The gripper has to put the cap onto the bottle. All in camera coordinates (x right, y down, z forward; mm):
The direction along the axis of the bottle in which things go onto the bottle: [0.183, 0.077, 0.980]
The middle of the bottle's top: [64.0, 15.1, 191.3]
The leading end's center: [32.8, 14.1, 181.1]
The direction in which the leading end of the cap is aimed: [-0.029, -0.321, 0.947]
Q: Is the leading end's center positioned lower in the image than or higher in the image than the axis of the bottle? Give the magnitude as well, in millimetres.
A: 0.2 mm higher
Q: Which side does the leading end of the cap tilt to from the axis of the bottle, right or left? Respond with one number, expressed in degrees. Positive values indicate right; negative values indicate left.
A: -11
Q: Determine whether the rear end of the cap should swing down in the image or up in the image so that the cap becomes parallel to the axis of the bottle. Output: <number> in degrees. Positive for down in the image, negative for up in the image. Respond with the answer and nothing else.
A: -23
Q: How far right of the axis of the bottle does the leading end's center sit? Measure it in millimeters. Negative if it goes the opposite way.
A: -28.8
